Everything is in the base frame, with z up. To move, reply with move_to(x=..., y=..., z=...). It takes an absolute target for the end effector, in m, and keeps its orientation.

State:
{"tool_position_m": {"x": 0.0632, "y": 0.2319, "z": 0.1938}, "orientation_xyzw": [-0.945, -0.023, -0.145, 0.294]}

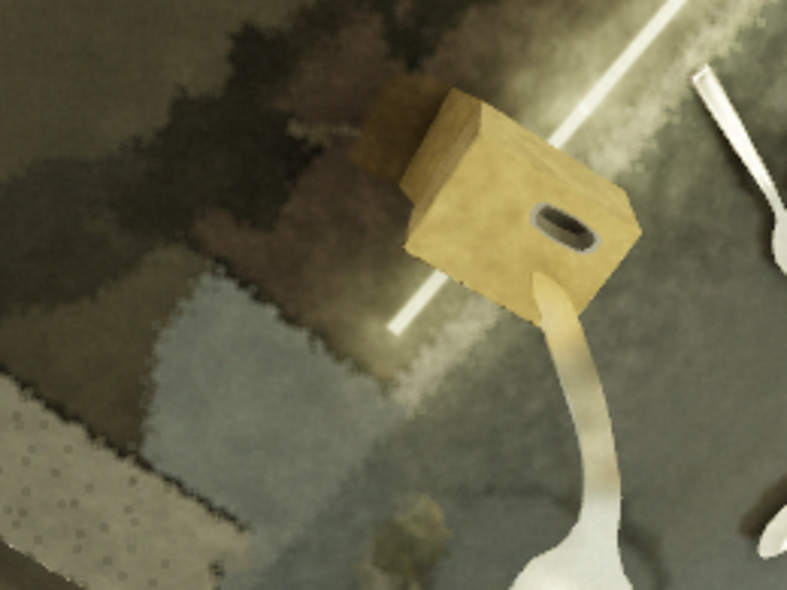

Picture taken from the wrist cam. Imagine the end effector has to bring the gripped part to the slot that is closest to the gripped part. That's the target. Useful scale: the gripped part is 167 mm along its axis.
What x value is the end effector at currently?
0.0632 m

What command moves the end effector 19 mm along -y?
move_to(x=0.0632, y=0.2129, z=0.1938)
